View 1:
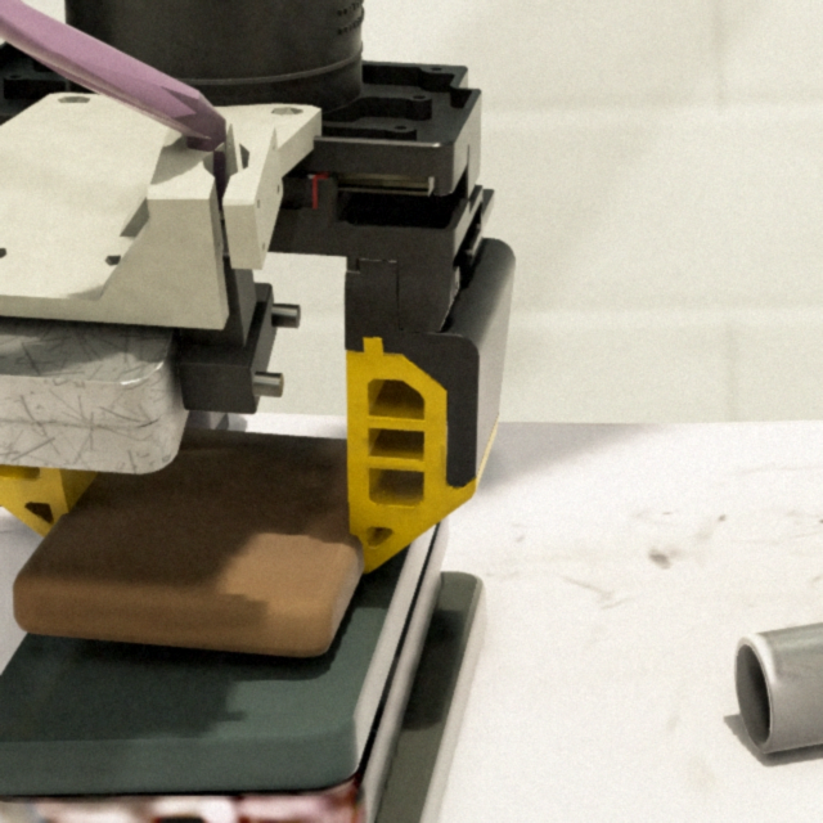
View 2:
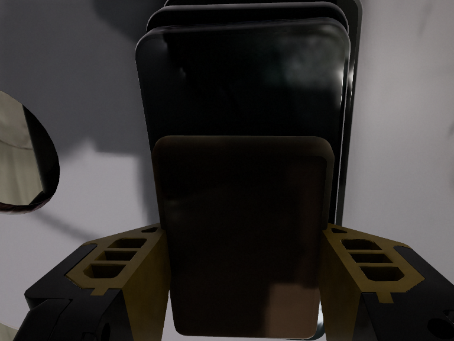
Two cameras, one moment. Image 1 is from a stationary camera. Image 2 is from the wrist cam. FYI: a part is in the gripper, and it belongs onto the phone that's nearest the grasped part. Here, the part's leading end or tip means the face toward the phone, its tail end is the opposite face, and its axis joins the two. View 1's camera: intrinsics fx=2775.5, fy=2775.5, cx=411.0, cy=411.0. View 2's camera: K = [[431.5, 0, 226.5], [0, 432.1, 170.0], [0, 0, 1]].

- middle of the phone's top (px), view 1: (227, 576)
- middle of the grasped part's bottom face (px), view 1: (218, 558)
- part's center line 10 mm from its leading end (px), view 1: (218, 513)
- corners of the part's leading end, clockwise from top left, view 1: (129, 470), (401, 489), (324, 664), (8, 638)
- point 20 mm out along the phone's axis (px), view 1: (218, 487)
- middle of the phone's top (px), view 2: (244, 216)
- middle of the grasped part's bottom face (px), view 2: (243, 238)
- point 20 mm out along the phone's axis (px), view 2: (239, 248)
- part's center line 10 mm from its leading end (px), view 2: (243, 254)
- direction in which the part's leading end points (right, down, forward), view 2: [0.05, -0.50, 0.87]
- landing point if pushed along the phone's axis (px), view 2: (245, 228)
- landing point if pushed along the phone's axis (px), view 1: (221, 588)
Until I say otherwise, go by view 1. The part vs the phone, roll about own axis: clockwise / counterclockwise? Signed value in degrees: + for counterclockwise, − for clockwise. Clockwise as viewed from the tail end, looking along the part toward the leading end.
-1
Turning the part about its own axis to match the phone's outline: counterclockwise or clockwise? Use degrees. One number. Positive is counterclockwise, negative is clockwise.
1
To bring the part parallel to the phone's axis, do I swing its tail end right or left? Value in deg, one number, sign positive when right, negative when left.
-5
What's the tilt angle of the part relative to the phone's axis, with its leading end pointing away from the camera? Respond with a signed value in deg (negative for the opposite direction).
1
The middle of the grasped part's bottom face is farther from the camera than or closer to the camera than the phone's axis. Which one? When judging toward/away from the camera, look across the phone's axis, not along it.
closer
